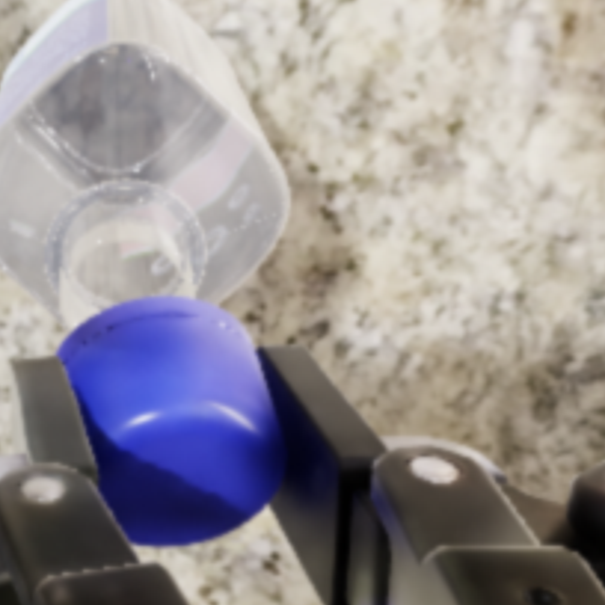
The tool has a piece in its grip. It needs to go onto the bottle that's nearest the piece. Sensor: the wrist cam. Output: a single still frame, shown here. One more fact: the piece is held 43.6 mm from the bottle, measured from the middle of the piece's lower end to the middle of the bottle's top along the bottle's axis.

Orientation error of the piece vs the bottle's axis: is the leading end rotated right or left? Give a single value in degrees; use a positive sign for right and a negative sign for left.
-7
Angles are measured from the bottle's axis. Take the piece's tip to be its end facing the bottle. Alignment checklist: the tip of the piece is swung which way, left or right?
left
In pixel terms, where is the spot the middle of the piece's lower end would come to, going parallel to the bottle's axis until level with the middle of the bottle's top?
(141, 264)
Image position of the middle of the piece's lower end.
(150, 372)
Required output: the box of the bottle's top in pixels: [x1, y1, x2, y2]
[58, 233, 195, 358]
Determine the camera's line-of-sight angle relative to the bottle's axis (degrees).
23
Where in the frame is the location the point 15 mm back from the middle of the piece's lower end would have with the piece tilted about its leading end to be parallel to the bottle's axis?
(154, 422)
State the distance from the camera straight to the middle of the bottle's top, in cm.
21.5 cm
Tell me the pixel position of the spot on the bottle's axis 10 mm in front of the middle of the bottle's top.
(127, 319)
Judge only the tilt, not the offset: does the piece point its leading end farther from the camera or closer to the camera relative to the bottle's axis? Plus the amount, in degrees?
19 degrees closer
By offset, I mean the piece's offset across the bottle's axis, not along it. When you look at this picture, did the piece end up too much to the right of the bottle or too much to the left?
right
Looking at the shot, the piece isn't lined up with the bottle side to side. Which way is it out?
Right
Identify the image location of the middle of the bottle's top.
(126, 297)
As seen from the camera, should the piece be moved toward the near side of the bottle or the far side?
far
